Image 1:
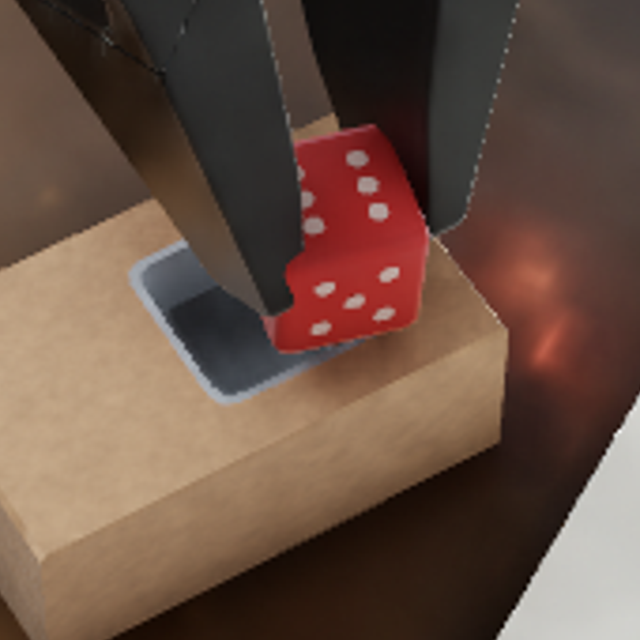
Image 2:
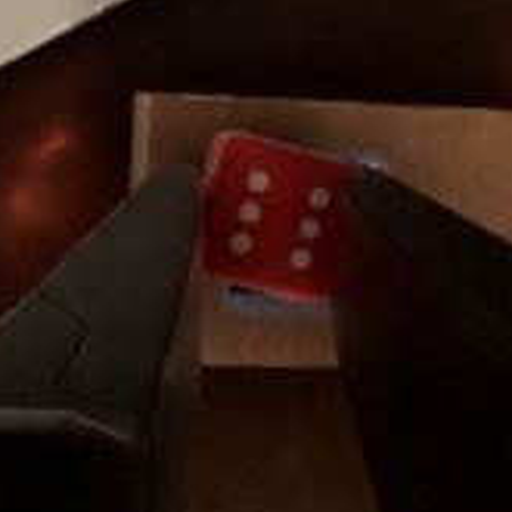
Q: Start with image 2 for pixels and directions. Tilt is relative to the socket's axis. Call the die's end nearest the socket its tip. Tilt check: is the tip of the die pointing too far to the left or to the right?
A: right

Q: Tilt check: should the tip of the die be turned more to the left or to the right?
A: left

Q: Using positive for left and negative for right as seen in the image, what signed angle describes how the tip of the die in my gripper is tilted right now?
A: -3°

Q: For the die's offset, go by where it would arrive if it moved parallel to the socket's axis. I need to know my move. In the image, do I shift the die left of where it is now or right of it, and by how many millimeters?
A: Right of it, 5.6 mm

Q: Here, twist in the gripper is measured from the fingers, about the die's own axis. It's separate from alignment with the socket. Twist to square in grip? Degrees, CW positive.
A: -17°

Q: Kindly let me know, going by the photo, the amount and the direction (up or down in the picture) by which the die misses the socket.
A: Up, 3.1 mm

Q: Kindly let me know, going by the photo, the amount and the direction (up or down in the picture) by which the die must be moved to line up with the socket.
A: Down, 3.1 mm

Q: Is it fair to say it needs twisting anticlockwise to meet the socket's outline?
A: Yes

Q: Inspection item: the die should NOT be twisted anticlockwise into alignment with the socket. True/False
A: False
